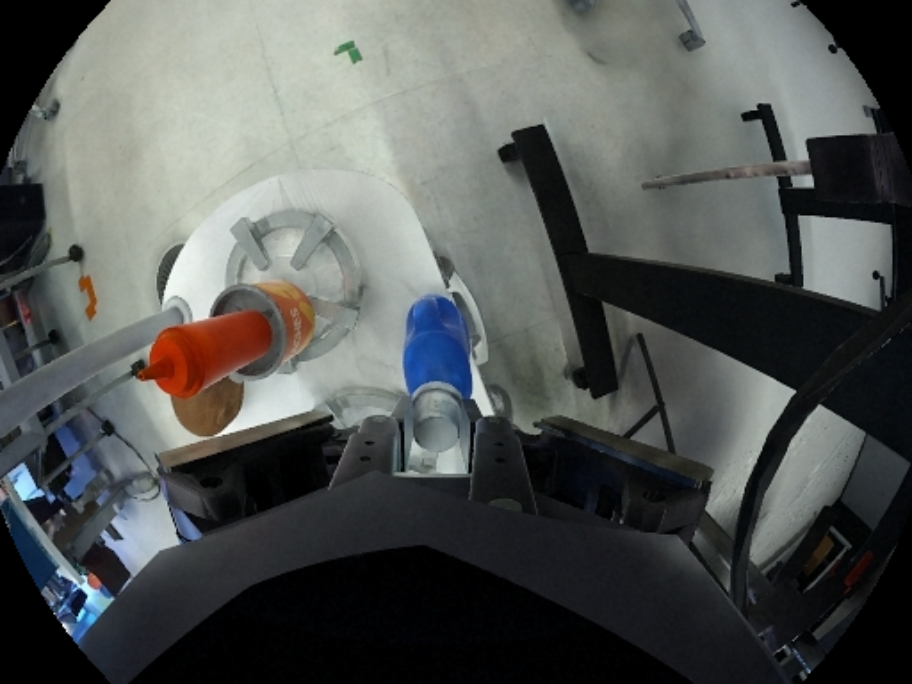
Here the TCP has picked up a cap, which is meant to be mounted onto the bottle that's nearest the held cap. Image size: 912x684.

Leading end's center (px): (437, 404)
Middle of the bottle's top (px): (437, 384)
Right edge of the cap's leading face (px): (464, 404)
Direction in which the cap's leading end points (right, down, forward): [-0.03, -0.35, 0.93]
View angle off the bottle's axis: 24°
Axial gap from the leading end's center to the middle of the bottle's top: 23 mm
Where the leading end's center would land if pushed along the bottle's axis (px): (436, 384)
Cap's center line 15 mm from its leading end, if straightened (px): (437, 421)
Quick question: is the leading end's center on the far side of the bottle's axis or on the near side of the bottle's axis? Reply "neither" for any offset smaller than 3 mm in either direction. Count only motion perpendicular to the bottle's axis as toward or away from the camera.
neither
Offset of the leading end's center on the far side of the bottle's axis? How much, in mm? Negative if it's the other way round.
0
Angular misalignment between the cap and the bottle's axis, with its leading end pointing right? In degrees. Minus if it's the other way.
1
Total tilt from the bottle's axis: 4°
